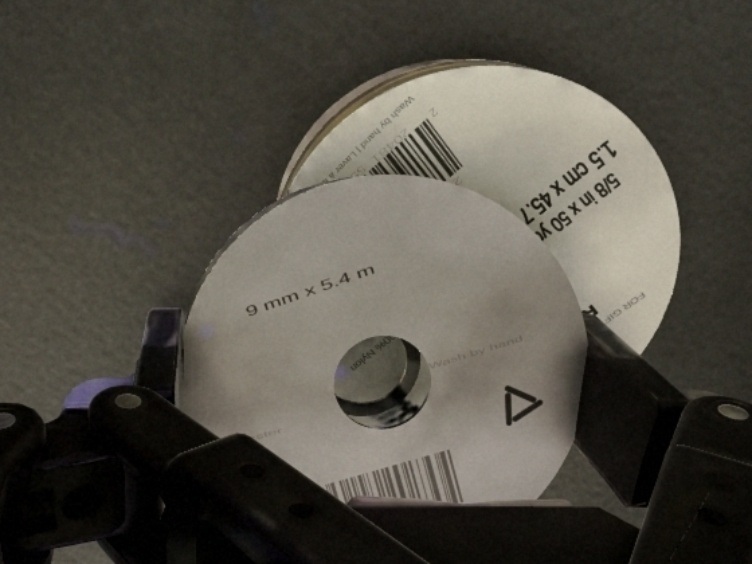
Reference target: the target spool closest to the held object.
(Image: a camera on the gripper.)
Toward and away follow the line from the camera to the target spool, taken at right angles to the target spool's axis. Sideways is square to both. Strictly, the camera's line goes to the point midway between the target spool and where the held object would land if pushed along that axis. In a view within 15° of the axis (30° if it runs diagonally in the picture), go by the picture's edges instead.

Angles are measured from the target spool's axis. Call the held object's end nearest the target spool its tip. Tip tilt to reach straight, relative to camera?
6° toward the camera.

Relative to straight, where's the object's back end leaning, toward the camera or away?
It's leaning toward the camera.

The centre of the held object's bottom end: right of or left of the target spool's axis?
Left

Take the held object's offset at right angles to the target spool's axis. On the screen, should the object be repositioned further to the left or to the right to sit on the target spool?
It should be repositioned further to the right.

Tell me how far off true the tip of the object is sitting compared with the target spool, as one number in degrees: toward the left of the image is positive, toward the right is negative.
9°

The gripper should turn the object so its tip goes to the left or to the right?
So the tip goes to the right.

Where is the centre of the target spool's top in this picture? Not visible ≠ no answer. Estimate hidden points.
[467, 275]

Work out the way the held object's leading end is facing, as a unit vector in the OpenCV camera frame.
[0.00, -0.19, 0.98]

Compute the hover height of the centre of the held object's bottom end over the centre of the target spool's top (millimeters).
25 mm

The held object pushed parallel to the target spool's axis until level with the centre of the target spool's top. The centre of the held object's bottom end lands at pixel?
[353, 320]

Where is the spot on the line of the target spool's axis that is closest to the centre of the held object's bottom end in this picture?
[494, 310]
